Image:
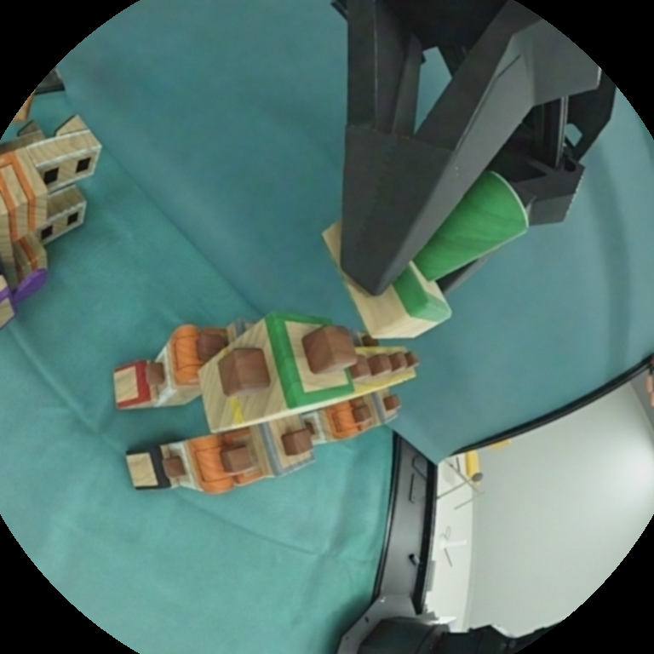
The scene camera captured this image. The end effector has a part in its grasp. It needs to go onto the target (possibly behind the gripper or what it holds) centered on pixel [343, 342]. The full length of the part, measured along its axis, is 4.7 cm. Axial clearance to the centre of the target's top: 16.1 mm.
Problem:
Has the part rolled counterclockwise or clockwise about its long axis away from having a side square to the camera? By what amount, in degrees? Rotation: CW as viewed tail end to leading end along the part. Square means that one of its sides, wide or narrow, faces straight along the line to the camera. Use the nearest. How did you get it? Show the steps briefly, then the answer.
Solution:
Across its leading end, its midline runs from (349, 249) to (394, 339)
Square to the camera, that would run from (340, 246) to (400, 335)
So it's rolled about 22° clockwise
Final answer: 22° clockwise
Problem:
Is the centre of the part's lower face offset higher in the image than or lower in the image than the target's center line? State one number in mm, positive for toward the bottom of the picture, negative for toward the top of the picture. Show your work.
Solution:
Leading end at (370, 290), target at (343, 342)
Gap along the axis ≈ 16.1 mm
Pushed straight on, it lands at (329, 315)
Its miss has a component of 30.6 px toward the top of the picture
Scale that way ≈ 3.15 px/mm
Offset = 30.6 / 3.15 = 9.7 mm
Final answer: -9.7
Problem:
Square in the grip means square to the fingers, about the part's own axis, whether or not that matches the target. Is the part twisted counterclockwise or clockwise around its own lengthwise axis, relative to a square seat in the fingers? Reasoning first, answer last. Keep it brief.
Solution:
Across its leading end, its midline runs from (349, 249) to (394, 339)
Square in the fingers, that would run from (350, 249) to (393, 339)
So it's rolled about 2° counterclockwise
Final answer: Counterclockwise
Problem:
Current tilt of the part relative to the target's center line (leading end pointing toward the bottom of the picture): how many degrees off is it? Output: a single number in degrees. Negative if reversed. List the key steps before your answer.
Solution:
Leading end at (370, 290)
30 mm back along its center line: (458, 232)
If it were straight, that would be at (461, 237)
The difference has a component of 6.2 px toward the top of the picture
At about 3.86 px/mm, that's 6.2 / 3.86 = 1.6 mm
Its tail end leans asin(1.6 / 30) = 3° that way, so its leading end points toward the bottom of the picture
Final answer: 3
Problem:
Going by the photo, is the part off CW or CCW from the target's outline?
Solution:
It's off 2° CCW.
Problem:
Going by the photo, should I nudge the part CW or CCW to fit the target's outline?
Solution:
Nudge it 2° CW.
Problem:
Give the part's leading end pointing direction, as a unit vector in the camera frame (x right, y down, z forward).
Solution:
[-0.71, 0.47, 0.52]
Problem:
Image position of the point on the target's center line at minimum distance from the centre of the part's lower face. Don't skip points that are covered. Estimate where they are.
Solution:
(386, 320)
